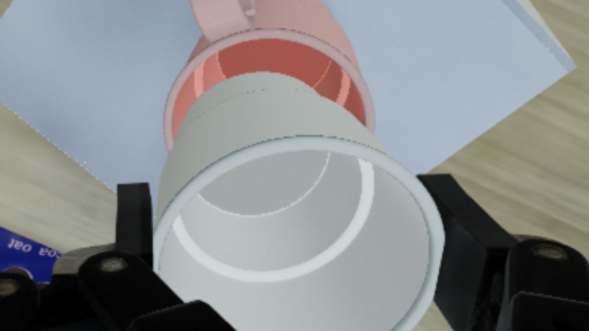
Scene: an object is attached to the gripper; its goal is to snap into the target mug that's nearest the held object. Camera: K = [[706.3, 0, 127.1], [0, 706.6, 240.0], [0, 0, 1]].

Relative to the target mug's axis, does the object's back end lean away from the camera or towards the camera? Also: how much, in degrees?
Towards, 6 degrees
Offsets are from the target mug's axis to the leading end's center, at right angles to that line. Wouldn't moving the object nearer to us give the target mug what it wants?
Yes
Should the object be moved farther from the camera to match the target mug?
No
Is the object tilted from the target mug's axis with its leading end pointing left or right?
Left
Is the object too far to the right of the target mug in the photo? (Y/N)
N
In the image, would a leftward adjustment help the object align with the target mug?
No
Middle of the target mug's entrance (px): x=265, y=131
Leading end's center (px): x=254, y=148
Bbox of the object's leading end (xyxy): [175, 70, 336, 218]
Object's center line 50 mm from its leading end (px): x=281, y=236
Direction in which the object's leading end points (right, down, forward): [0.03, -0.52, 0.86]
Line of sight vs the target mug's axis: 28 degrees
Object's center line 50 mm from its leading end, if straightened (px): x=241, y=252
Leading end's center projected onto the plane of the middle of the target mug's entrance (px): x=256, y=133
